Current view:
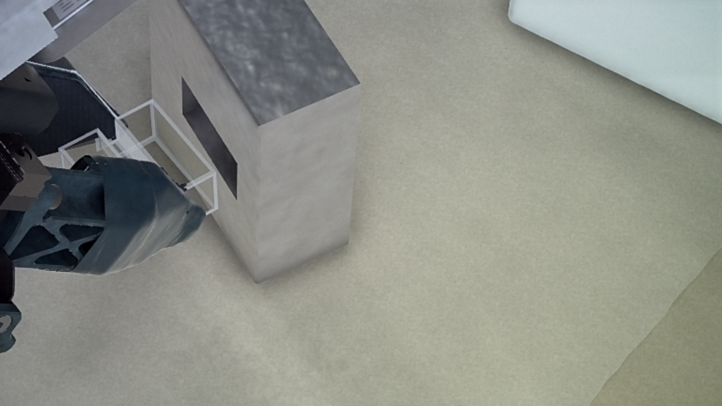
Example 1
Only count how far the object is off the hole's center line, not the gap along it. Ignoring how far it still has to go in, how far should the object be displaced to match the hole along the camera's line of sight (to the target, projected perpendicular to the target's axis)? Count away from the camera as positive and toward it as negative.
-3.7 mm
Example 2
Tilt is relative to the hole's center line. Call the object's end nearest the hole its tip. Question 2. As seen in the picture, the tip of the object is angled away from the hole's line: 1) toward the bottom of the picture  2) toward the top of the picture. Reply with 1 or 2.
2
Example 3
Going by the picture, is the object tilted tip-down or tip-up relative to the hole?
tip-up
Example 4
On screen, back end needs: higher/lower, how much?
Higher, 5°
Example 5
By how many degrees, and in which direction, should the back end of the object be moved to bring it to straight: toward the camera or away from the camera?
4°, away from the camera
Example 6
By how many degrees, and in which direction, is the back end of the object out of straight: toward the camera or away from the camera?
4°, toward the camera
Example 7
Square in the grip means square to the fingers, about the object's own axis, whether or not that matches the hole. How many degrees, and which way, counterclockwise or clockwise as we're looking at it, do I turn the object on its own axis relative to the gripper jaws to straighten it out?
3 degrees clockwise
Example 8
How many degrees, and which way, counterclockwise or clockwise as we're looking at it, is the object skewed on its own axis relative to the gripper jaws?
3 degrees counterclockwise
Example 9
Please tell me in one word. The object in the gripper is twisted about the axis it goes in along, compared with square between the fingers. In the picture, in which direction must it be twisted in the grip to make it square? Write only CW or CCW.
CW
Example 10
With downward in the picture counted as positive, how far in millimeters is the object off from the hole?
+1.3 mm
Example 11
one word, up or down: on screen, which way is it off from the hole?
down
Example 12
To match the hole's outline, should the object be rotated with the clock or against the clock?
with
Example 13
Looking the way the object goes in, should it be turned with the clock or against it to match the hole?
With it
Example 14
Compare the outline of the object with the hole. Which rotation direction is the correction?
Clockwise
